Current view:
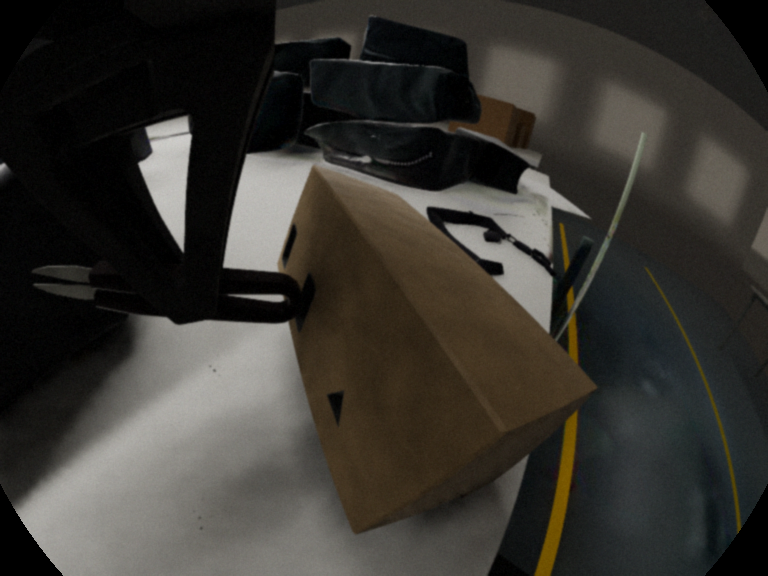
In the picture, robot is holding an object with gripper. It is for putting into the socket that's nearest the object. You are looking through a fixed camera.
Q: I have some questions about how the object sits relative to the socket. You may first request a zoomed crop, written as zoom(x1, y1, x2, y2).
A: zoom(210, 220, 360, 370)
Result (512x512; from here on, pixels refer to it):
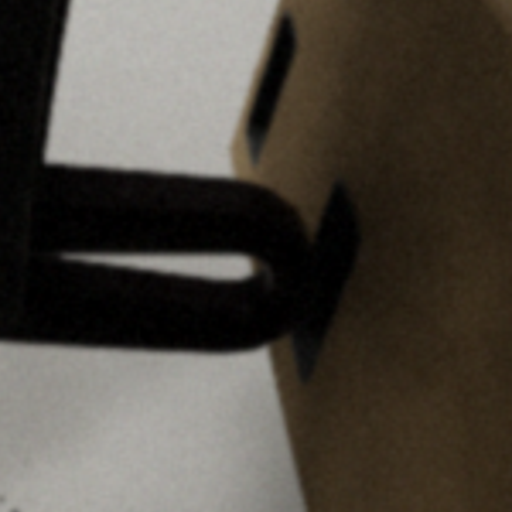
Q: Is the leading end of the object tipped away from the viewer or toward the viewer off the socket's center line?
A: toward
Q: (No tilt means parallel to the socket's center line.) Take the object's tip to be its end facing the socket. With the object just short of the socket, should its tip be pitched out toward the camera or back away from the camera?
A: Back away from the camera
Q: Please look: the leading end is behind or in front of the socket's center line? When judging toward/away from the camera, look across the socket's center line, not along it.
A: in front
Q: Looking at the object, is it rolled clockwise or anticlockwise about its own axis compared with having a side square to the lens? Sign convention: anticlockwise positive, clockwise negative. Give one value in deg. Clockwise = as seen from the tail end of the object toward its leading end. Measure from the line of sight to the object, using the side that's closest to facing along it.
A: -36
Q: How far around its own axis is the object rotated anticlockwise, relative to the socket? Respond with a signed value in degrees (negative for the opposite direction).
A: +1
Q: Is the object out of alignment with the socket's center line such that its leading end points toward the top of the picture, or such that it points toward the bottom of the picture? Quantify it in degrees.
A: 4 degrees up
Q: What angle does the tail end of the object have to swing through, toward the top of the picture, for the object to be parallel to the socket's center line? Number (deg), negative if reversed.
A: +4
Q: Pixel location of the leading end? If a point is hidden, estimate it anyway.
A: (313, 273)
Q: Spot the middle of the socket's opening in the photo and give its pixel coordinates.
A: (320, 282)
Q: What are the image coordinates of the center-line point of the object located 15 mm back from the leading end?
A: (161, 263)
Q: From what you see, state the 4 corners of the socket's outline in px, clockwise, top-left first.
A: (338, 175), (361, 242), (305, 387), (287, 315)
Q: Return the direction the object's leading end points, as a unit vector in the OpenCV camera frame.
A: [0.90, 0.07, 0.43]
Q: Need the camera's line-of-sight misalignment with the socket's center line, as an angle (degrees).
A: 71
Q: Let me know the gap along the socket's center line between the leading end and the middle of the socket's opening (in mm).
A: 1.9
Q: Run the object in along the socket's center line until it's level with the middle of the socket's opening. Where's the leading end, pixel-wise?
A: (330, 275)
